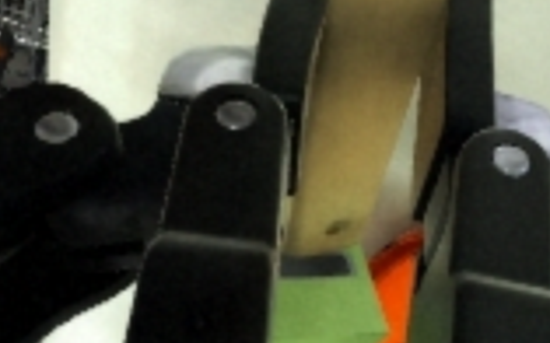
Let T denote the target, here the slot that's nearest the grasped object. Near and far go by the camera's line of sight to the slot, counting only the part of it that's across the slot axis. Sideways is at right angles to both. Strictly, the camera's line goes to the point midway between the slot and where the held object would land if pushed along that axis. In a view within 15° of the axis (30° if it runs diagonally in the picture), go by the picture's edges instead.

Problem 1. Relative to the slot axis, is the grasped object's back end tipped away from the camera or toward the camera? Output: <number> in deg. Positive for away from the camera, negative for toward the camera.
-18.7
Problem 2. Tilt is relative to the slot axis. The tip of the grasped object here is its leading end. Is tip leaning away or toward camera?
away
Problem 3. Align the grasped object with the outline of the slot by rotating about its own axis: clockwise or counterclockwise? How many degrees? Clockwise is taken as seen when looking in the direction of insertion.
0.4° clockwise
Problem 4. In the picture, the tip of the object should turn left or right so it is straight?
left
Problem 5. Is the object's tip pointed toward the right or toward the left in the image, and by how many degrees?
Toward the right, 7.0°
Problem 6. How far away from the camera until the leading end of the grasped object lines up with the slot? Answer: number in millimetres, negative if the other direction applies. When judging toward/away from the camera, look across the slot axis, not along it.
-0.7
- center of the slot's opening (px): (311, 265)
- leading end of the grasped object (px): (320, 244)
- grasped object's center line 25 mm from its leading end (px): (329, 206)
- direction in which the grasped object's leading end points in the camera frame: [-0.16, 0.32, 0.93]
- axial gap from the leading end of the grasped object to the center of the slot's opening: 9.7 mm
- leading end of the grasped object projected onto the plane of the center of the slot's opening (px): (310, 262)
